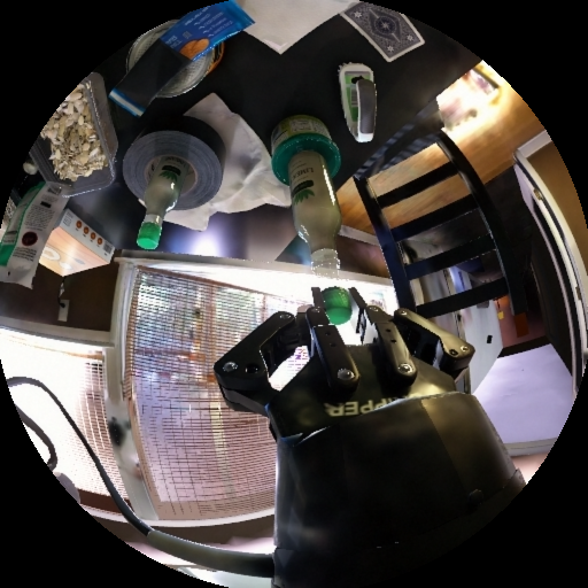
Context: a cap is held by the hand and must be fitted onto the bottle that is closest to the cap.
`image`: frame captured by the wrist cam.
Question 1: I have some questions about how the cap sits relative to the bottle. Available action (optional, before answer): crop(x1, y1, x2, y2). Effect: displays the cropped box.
crop(290, 230, 410, 350)
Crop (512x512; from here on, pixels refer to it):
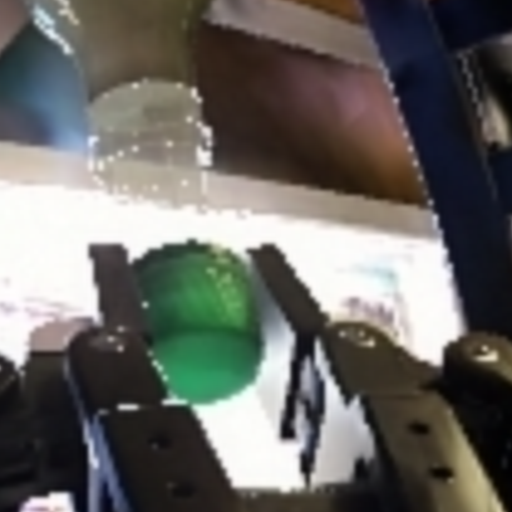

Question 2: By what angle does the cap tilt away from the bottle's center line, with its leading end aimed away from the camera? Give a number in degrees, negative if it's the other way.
24

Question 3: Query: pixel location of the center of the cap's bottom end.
[184, 283]

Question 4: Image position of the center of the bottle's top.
[163, 240]

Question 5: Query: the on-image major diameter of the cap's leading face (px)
132 px

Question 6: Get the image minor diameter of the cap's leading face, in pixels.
83 px

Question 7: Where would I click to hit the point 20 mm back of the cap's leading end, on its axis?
[196, 370]

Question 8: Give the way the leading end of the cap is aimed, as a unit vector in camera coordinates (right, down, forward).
[0.00, -0.76, 0.65]

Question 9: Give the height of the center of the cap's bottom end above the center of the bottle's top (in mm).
9.6 mm

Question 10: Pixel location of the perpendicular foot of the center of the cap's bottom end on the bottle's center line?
[169, 287]

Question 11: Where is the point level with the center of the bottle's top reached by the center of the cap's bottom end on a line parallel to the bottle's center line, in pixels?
[177, 235]
